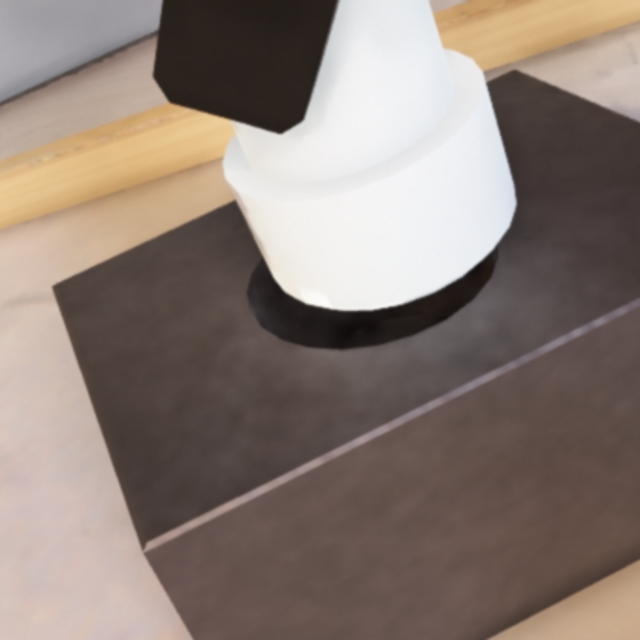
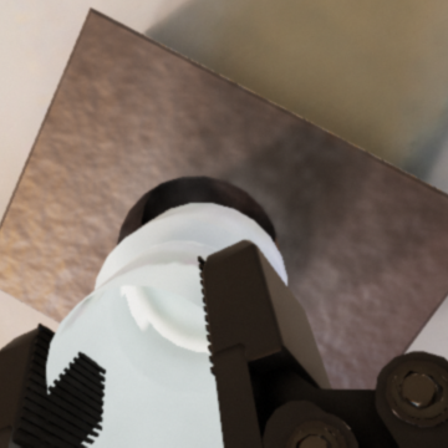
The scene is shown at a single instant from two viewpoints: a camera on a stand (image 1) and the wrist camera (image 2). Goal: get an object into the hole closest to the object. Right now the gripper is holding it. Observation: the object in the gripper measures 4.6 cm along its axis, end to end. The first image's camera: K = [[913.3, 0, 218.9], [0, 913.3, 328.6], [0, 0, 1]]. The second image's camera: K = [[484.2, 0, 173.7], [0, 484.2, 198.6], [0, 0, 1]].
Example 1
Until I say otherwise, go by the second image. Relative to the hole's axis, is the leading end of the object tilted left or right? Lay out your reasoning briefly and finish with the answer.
Leading end at (204, 283)
30 mm back along its center line: (170, 343)
If it were straight, that would be at (184, 350)
The difference has a component of 15.8 px left
At about 6.01 px/mm, that's 15.8 / 6.01 = 2.6 mm
Its tail end leans asin(2.6 / 30) = 5° that way, so its leading end points right
Answer: right
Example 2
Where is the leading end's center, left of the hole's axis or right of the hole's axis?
right
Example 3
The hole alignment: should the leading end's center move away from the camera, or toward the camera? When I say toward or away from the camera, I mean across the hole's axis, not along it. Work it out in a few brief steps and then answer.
The second image: leading end at (204, 283), hole at (195, 259)
The first image: leading end at (390, 234), hole at (367, 265)
Let g be the gap along the axis, d the offset away from the second image's camera, and s the offset to the right in the second image
s ≈ 3.6 mm
In the second image it looks 4.3 mm out along the axis: 0.35 g + 0.94 d - 0.04 s = 4.3
In the first image it looks 3.5 mm out along the axis: 0.84 g - 0.49 d + 0.25 s = 3.5
Solving: g = 4.8 mm, d = 2.9 mm
Answer: toward
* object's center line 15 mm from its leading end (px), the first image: (359, 151)
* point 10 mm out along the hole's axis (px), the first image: (351, 211)
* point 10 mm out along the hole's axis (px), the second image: (189, 274)
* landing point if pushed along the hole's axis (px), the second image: (206, 275)
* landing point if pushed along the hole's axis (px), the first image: (397, 260)
